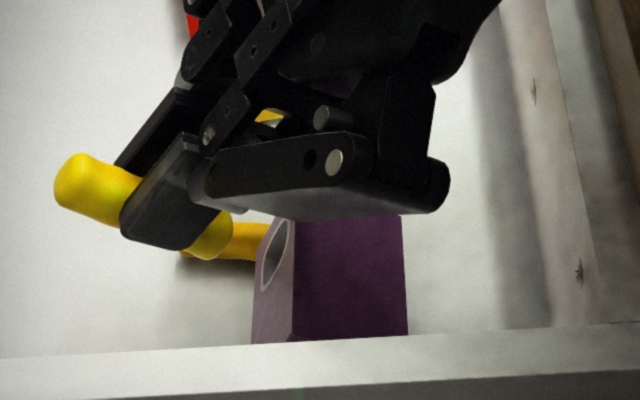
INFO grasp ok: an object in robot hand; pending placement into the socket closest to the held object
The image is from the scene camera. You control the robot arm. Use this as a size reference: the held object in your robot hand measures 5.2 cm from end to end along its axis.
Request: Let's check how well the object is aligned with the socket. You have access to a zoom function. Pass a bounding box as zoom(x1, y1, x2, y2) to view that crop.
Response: zoom(60, 80, 380, 400)
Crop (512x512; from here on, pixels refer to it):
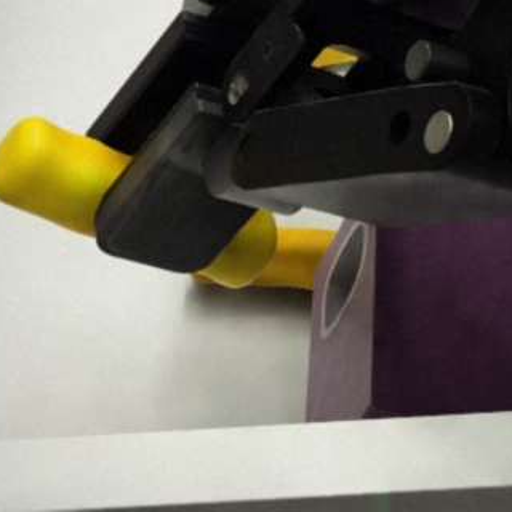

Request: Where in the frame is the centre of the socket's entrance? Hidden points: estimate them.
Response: (343, 276)

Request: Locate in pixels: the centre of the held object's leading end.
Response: (260, 251)

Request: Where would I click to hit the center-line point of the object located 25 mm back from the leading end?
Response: (143, 206)

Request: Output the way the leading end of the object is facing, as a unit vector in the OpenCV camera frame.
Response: [0.76, 0.32, 0.57]

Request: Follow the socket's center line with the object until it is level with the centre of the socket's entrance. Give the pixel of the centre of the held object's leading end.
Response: (337, 277)

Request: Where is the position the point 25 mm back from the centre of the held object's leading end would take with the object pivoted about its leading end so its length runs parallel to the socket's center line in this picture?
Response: (126, 206)

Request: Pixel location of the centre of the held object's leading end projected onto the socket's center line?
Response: (266, 249)

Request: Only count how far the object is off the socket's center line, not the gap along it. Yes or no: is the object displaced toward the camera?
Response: No

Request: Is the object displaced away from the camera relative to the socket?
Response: Yes

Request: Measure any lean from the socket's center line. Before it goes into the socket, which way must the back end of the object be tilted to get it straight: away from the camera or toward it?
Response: The back end must be tilted 20° away from the camera.

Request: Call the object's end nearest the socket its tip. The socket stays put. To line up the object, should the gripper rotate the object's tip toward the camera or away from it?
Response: Rotate the tip 20° toward the camera.

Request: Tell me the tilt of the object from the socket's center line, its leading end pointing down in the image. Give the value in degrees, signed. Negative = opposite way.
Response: 2

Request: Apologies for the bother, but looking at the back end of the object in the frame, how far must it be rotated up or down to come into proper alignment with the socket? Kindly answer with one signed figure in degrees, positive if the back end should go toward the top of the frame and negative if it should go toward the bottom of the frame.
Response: -2°
